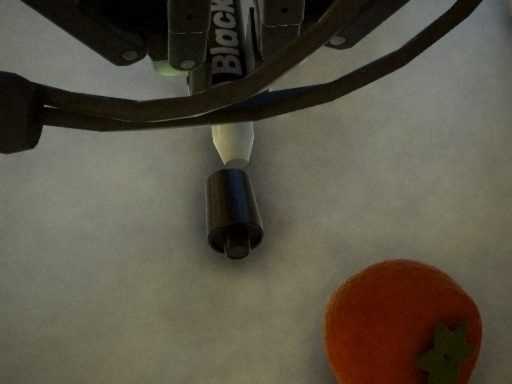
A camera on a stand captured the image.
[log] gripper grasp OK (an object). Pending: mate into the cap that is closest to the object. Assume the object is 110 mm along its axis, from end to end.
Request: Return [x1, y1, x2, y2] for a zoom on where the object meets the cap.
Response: [130, 30, 320, 220]
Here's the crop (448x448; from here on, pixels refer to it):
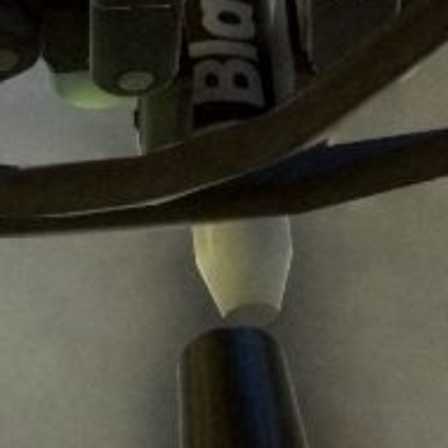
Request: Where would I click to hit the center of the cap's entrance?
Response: (230, 358)
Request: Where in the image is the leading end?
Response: (251, 315)
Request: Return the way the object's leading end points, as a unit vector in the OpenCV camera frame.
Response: [0.12, 0.90, -0.42]
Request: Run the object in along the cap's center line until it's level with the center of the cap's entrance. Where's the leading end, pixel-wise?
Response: (256, 348)
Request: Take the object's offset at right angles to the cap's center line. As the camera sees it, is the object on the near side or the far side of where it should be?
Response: the near side
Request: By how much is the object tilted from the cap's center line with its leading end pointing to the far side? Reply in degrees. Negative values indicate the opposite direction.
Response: 12
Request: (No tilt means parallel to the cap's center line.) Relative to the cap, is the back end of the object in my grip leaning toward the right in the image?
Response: Yes
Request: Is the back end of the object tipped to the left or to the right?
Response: right
